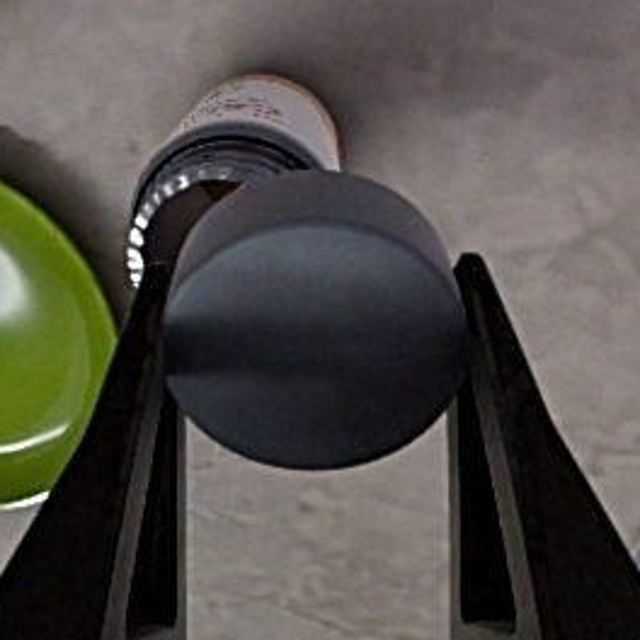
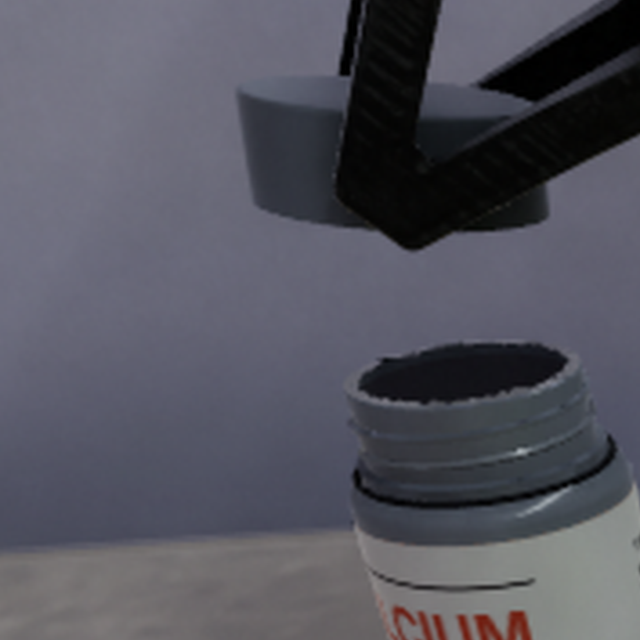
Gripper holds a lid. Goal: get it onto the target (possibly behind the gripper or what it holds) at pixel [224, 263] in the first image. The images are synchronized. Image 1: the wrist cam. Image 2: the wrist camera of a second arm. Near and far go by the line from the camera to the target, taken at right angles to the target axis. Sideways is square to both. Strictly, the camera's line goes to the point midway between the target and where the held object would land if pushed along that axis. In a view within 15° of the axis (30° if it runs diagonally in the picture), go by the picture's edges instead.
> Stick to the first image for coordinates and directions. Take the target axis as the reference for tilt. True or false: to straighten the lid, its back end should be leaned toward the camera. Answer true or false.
true

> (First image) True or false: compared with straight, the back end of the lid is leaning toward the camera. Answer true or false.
false

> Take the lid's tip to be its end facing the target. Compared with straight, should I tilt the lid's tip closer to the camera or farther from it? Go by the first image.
Farther from the camera.

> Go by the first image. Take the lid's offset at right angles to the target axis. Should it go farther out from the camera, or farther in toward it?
Farther out from the camera, 6 mm.

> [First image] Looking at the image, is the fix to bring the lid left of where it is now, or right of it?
The fix is to bring it left.

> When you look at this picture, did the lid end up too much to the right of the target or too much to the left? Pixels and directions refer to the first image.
right

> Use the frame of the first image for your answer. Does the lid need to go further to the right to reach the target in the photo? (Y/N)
N

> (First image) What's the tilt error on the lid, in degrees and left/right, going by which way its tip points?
2.3° left

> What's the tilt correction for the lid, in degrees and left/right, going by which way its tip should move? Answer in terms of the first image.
2.3° right

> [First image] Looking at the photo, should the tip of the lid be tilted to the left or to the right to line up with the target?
To the right.
